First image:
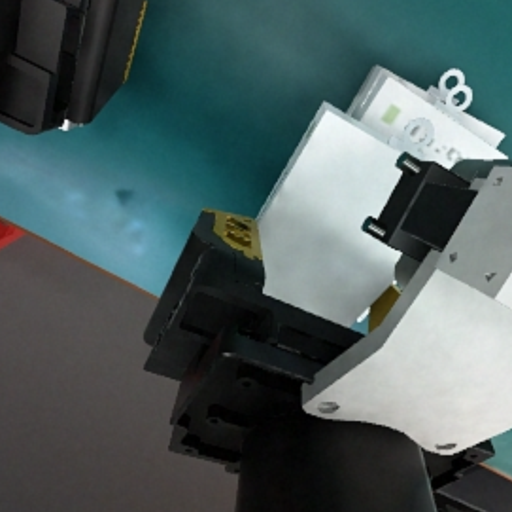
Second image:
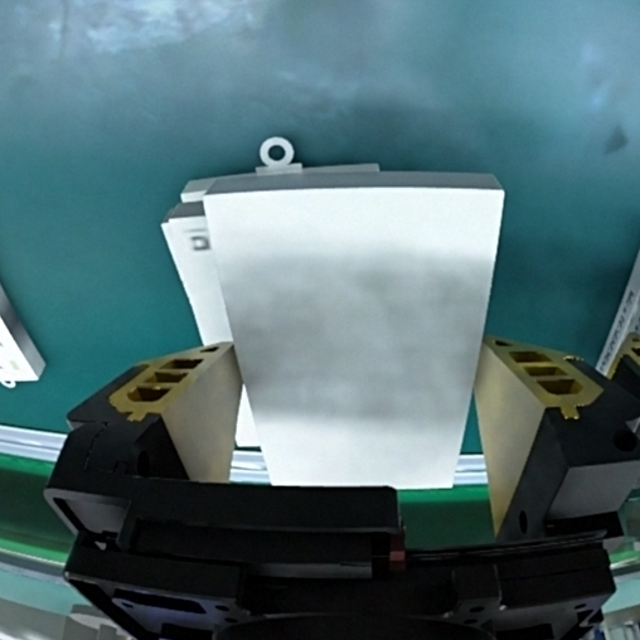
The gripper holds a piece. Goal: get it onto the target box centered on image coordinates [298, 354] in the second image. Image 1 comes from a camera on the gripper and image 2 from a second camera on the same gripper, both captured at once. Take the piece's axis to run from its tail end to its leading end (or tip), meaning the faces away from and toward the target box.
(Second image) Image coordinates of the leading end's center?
(358, 354)
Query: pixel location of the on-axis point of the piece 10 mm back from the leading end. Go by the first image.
(321, 262)
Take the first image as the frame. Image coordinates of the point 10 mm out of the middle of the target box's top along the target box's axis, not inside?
(375, 231)
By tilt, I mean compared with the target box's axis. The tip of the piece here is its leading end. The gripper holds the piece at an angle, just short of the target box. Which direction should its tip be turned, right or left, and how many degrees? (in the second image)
Left, 3.6 degrees
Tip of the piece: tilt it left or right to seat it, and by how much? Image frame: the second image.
Left by 3.6°
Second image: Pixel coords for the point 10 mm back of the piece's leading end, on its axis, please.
(357, 374)
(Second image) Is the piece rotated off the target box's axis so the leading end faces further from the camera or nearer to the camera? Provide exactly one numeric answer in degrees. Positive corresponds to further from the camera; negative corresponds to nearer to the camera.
3.7
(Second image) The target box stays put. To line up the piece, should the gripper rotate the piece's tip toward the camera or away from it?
Rotate the tip 3.7° toward the camera.
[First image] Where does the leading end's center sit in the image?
(320, 250)
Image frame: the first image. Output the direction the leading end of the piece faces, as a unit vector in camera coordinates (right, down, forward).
[0.00, -0.61, 0.79]
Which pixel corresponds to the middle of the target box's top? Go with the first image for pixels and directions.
(371, 223)
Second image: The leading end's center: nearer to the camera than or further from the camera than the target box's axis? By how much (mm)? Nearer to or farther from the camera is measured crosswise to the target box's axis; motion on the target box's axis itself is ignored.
Nearer, 21.7 mm
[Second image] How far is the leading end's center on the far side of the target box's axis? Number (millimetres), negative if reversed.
-21.7
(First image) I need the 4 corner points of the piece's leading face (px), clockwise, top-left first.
(323, 100), (464, 183), (317, 343), (207, 303)
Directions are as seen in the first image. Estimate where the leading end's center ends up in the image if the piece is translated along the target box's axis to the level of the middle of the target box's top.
(317, 231)
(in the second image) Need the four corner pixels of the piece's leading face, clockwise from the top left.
(215, 178), (493, 173), (449, 463), (276, 464)
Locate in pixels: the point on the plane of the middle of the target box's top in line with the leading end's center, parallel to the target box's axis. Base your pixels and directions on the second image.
(356, 315)
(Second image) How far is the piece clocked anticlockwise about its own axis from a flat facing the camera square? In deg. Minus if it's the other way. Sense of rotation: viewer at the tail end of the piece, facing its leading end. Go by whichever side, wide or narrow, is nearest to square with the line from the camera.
2.5
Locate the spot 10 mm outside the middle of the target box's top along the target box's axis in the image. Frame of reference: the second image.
(297, 372)
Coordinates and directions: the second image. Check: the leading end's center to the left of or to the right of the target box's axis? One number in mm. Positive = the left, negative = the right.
-22.7
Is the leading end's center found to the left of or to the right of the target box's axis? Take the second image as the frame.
Right
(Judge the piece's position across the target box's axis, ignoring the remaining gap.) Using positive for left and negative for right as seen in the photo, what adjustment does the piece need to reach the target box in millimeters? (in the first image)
-31.2 mm
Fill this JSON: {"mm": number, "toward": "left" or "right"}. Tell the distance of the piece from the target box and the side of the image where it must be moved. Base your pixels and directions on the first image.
{"mm": 31.2, "toward": "right"}
